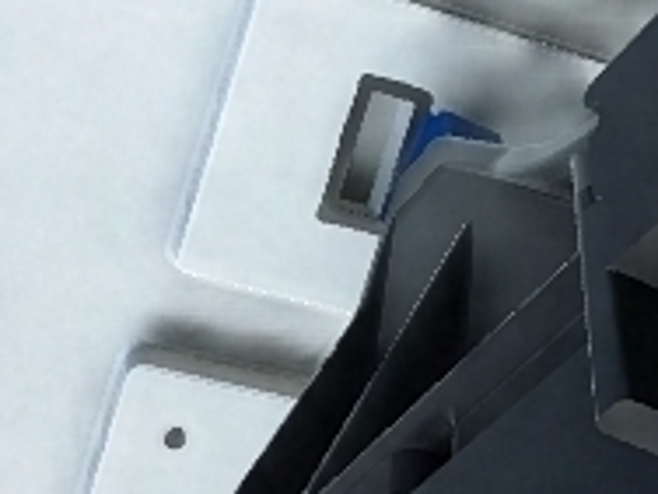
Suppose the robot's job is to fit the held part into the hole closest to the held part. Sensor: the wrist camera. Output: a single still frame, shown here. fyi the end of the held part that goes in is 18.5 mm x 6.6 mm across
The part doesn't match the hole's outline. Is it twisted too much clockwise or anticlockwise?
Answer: clockwise
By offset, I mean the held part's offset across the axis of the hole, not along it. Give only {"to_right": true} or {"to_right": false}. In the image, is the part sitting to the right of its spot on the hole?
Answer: {"to_right": true}
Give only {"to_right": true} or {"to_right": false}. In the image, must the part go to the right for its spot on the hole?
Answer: {"to_right": false}
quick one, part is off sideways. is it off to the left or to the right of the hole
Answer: to the right
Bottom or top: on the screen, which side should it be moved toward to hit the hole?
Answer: top
